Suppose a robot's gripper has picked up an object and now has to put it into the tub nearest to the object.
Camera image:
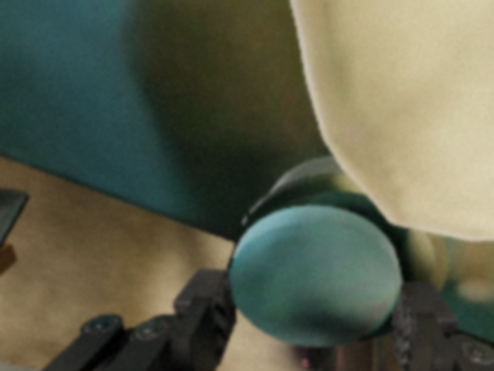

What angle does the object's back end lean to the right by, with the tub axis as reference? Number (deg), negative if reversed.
1

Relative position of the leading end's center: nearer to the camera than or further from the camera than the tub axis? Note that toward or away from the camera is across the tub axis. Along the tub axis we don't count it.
Nearer

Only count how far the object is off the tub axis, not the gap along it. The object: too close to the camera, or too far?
Too close

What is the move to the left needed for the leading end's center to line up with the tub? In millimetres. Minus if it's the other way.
-6.5

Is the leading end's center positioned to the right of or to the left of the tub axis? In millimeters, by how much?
6.5 mm left

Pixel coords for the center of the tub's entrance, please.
[336, 274]

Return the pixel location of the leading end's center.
[315, 268]

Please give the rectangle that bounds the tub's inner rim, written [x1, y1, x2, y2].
[244, 191, 434, 335]

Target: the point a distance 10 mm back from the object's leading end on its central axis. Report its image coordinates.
[313, 296]

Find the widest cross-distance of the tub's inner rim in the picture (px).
191

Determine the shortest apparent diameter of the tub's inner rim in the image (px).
144

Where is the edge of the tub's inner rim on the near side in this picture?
[341, 190]

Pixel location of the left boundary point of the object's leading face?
[237, 266]

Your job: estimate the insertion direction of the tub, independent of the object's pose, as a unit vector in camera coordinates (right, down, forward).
[0.09, -0.59, 0.80]

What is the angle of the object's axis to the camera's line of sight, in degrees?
43

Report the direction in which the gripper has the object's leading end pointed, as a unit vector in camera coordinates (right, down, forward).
[0.07, -0.62, 0.78]

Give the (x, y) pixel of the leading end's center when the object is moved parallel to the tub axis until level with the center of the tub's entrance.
[318, 232]

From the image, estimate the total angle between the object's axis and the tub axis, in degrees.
2
